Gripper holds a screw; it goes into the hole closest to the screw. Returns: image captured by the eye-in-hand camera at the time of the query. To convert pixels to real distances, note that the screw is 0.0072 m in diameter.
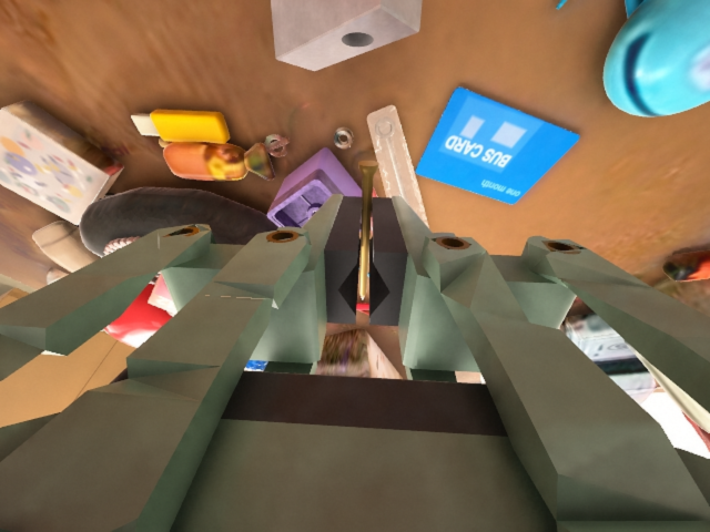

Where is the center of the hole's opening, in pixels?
(357, 40)
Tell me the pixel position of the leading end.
(368, 163)
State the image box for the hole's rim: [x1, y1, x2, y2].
[341, 32, 373, 46]
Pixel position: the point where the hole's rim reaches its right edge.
(373, 40)
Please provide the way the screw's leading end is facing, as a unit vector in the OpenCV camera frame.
[0.01, -0.79, -0.61]
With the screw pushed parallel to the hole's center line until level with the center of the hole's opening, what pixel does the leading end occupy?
(372, 35)
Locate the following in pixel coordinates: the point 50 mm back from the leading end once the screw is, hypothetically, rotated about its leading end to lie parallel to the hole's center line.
(364, 290)
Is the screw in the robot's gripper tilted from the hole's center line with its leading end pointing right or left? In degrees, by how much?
Right, 0.5 degrees
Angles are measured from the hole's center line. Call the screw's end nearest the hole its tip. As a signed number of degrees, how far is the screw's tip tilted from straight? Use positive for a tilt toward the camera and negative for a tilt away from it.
+15.7°
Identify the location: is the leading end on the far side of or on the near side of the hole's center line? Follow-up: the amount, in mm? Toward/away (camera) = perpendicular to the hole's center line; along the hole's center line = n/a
Near side, 3.1 mm
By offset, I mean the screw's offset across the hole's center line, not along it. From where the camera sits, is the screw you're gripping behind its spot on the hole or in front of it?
In front
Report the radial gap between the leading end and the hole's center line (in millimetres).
5.4 mm
